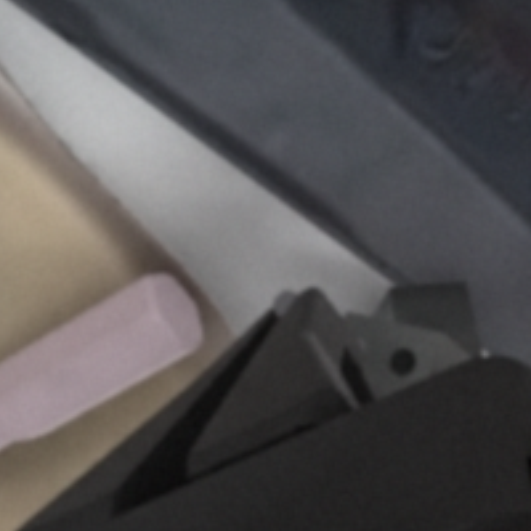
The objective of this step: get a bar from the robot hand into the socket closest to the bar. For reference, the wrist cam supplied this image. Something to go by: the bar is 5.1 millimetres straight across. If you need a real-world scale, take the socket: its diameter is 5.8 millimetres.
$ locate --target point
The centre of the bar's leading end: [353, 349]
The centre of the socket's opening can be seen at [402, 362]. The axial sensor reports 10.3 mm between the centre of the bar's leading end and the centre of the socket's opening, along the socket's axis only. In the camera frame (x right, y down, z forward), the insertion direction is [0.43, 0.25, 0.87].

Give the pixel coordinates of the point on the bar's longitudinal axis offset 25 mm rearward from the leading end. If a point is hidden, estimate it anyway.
[289, 306]
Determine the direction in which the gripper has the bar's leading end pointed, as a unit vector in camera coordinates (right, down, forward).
[0.51, 0.31, 0.80]
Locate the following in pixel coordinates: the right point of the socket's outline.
[416, 360]
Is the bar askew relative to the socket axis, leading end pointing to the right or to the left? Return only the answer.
right
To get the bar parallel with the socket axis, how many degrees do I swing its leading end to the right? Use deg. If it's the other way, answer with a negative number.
-5.4
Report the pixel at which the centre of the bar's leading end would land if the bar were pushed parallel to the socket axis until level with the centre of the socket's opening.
[372, 362]
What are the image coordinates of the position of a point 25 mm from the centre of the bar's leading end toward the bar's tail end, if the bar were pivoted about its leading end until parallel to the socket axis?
[300, 314]
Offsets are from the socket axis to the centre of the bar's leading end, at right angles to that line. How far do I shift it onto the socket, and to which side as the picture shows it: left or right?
6.5 mm to the right
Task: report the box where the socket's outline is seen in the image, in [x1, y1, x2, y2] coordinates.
[388, 347, 416, 376]
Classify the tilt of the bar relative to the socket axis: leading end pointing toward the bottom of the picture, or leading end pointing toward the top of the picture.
down
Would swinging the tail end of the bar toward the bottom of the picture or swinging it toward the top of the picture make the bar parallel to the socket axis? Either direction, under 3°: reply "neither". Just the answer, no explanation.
down
